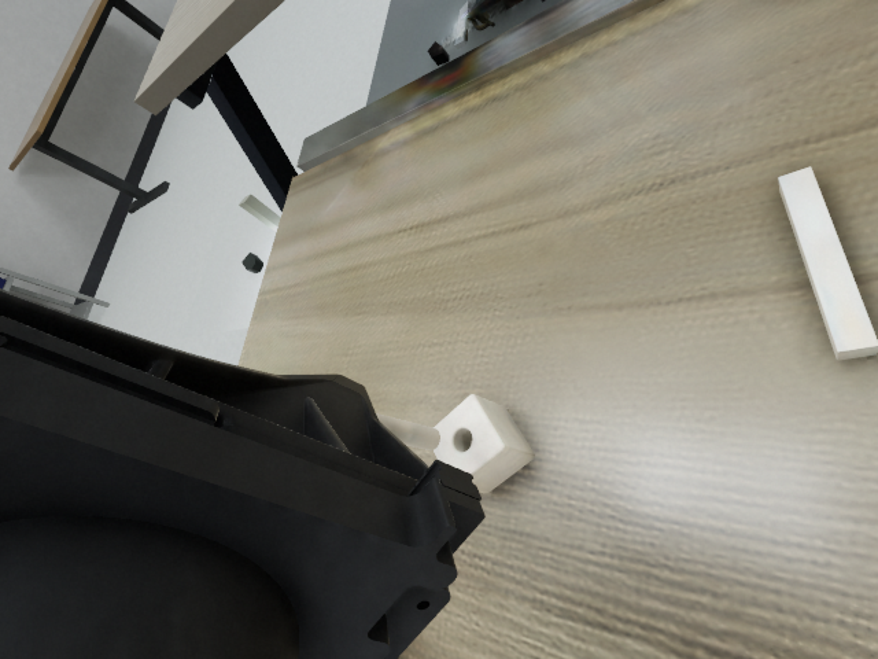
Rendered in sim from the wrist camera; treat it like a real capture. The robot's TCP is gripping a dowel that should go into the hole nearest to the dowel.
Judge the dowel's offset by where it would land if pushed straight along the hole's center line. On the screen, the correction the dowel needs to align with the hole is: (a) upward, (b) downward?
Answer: (a) upward
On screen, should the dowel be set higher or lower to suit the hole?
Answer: higher
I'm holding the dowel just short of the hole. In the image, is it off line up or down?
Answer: down
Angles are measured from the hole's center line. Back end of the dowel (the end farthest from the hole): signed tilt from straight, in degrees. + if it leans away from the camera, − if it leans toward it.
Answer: 8°
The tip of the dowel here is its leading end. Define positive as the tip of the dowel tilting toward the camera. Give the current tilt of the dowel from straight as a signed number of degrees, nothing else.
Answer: 8
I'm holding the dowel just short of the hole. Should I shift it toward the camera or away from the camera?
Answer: I should shift it toward the camera.
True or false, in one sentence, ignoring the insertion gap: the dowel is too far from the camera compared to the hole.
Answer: True, it is too far from the camera.
